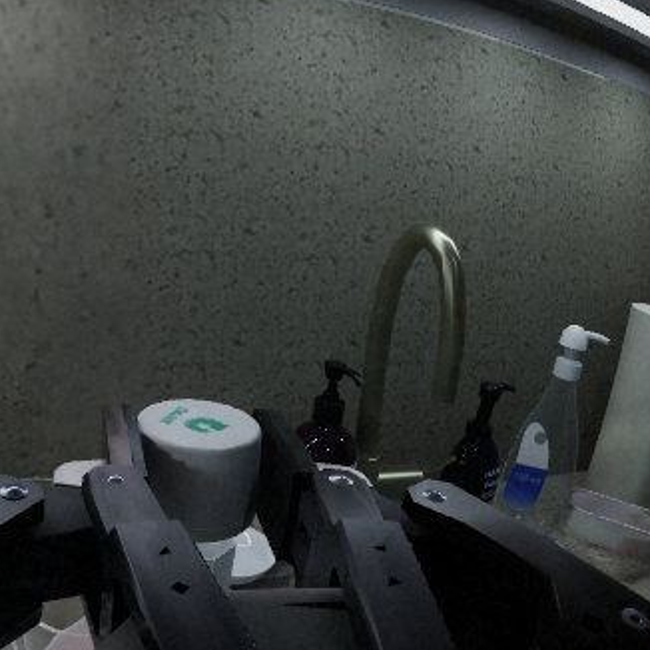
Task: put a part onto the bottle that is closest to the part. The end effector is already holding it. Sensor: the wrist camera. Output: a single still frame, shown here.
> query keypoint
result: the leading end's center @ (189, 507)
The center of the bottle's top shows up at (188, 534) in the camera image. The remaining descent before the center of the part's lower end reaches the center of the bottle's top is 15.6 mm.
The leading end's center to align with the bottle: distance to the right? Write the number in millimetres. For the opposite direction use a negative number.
0.5

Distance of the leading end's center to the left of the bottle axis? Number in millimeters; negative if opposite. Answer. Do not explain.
0.5

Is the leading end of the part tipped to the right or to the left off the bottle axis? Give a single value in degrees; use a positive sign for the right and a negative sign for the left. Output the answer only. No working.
0

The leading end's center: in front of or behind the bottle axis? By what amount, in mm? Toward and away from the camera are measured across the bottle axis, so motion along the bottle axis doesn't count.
12.1 mm in front

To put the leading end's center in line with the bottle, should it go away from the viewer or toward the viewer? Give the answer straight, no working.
Away

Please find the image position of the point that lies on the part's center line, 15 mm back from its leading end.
(195, 453)

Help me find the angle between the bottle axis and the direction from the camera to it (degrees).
58

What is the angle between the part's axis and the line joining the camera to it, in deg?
59

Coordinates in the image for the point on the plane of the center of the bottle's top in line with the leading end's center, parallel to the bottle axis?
(183, 558)

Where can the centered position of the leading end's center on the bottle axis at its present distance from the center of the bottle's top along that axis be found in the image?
(194, 484)
